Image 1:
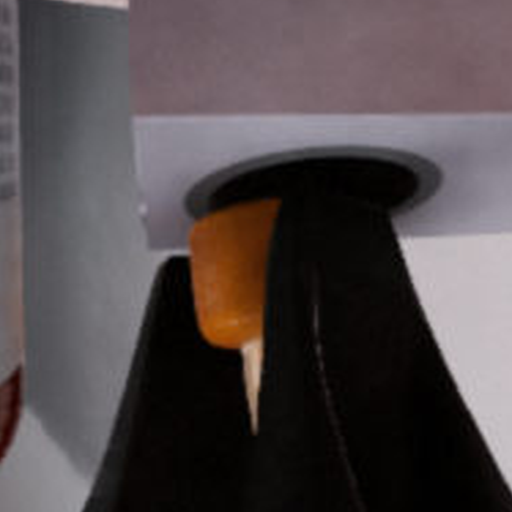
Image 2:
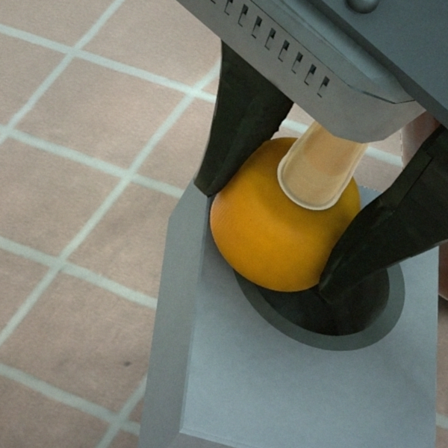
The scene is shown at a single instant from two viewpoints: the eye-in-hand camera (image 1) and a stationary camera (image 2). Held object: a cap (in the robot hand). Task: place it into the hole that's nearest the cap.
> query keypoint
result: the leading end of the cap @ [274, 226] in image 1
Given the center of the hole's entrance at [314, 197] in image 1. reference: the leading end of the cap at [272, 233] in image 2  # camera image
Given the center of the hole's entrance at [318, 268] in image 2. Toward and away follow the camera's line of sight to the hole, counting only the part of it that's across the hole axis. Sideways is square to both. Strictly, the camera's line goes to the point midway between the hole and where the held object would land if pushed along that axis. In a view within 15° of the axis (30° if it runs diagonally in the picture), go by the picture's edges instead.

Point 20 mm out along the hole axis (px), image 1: [326, 310]
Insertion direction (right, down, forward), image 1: [-0.11, -0.95, 0.30]
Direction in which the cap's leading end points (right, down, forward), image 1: [-0.13, -0.94, 0.31]
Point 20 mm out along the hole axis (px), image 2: [352, 222]
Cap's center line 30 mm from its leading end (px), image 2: [324, 163]
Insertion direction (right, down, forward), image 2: [-0.33, 0.57, 0.76]
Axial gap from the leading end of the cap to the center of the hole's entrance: 1.0 mm
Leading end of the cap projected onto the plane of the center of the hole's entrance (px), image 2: [271, 236]
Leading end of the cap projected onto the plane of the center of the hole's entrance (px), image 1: [274, 221]

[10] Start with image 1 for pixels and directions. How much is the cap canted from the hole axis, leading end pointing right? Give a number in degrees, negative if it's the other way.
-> -1.2

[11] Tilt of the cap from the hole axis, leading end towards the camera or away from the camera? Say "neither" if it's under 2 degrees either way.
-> neither

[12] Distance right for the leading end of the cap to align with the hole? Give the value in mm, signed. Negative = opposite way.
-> 7.6

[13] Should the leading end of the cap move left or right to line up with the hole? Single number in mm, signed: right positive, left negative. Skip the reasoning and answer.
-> 7.6

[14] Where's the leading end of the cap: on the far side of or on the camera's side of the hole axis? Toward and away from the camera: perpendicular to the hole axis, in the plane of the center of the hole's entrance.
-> Far side

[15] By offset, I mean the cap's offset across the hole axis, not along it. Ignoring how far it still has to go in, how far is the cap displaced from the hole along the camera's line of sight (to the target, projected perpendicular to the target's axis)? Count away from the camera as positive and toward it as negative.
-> +11.3 mm
